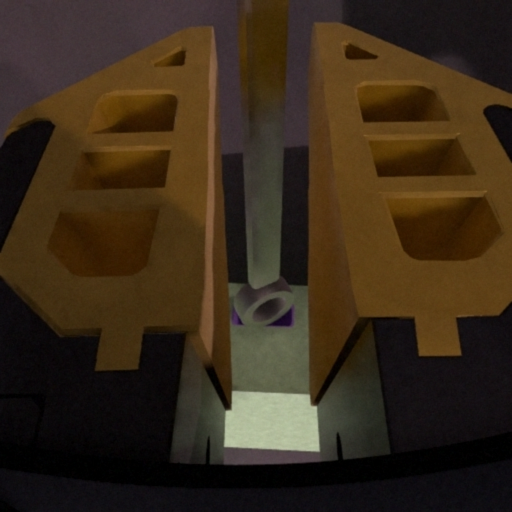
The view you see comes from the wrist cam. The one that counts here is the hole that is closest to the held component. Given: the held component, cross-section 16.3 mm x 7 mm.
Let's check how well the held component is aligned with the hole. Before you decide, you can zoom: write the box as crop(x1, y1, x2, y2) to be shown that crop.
crop(180, 190, 390, 400)
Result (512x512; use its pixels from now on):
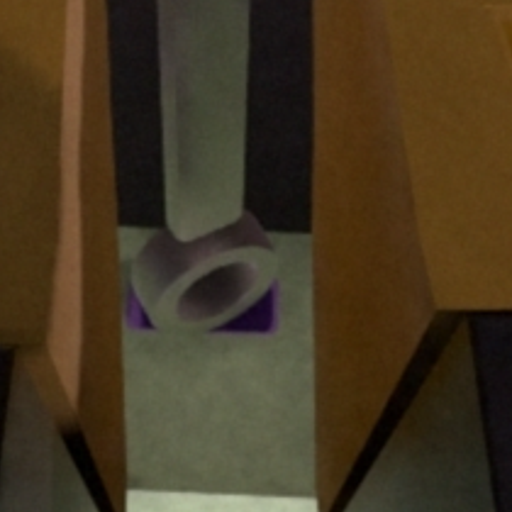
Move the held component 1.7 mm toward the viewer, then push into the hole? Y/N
No. That move goes the wrong way. Turn the held component 29° clockwise, as seen from its back end. Move the held component 1.7 mm away from the viewer. Then push it straight in.
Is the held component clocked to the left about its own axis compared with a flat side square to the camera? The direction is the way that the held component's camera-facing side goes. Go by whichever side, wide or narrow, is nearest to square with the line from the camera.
No
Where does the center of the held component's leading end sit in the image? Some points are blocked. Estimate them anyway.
(204, 307)
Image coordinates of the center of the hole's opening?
(202, 302)
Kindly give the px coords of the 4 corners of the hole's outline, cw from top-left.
(135, 273), (273, 278), (272, 333), (130, 327)
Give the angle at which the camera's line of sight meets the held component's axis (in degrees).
31
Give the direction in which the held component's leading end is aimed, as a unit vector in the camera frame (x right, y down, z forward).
[0.01, 0.60, 0.80]
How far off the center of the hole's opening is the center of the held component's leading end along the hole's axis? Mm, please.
1.8 mm
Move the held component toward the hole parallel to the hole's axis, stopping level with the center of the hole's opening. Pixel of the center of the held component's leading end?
(204, 314)
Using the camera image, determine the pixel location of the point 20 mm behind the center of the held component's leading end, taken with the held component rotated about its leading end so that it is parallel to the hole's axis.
(202, 209)
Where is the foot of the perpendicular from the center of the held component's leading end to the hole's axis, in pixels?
(202, 295)
